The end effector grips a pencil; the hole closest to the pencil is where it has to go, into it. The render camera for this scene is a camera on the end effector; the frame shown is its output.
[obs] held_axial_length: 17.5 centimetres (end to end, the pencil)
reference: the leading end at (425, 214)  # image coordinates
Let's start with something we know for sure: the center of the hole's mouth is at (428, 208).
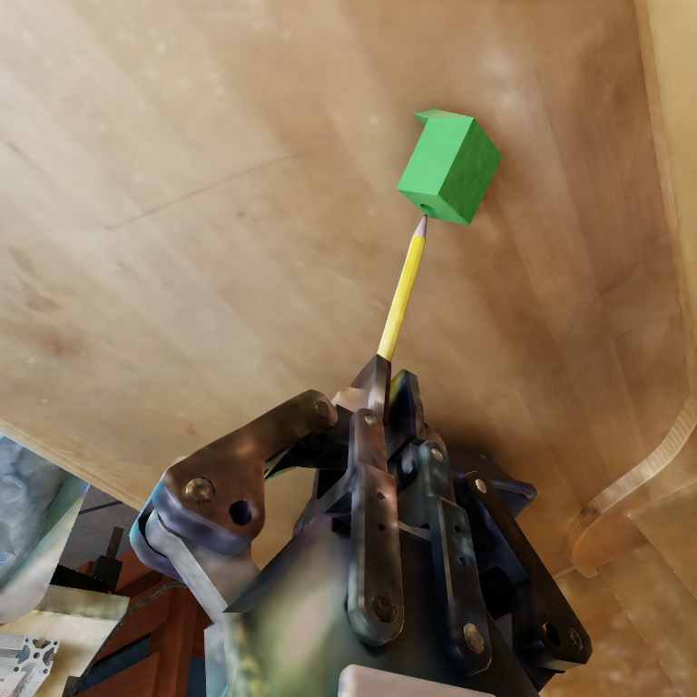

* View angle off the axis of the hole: 74.7°
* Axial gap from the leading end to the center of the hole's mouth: 2 mm
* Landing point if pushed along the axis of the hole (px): (427, 210)
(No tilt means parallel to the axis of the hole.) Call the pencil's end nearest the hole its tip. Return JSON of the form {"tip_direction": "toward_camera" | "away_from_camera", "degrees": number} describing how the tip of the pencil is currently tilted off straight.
{"tip_direction": "away_from_camera", "degrees": 25.1}
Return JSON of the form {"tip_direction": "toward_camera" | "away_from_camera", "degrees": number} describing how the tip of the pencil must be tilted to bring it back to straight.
{"tip_direction": "toward_camera", "degrees": 25.1}
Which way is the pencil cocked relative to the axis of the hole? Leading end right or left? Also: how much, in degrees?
Left, 6.9°
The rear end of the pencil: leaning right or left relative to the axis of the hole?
Right
